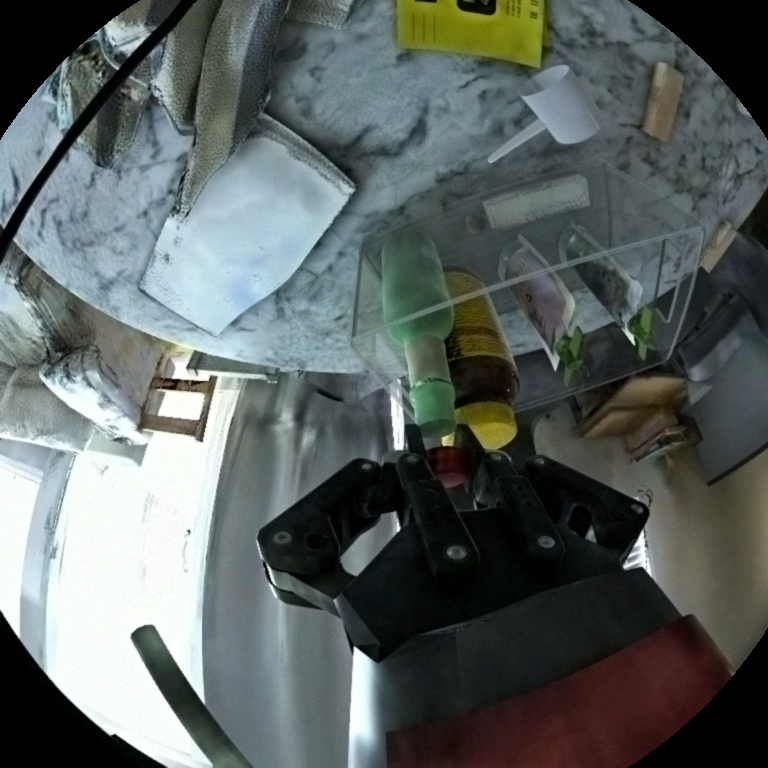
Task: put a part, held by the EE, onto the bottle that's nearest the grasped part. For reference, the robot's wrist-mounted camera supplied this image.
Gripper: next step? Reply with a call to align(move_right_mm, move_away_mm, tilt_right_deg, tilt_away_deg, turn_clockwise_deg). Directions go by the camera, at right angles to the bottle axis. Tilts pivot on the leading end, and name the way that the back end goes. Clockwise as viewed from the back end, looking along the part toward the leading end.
align(0.1, 2.1, 0, 3, 0)
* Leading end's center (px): x=440, y=456
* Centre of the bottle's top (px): x=437, y=429
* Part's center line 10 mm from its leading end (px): x=442, y=475
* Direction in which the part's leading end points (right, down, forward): [-0.02, -0.78, 0.63]
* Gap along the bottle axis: 16.6 mm
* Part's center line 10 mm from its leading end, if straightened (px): x=442, y=475
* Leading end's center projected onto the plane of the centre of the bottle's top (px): x=436, y=427
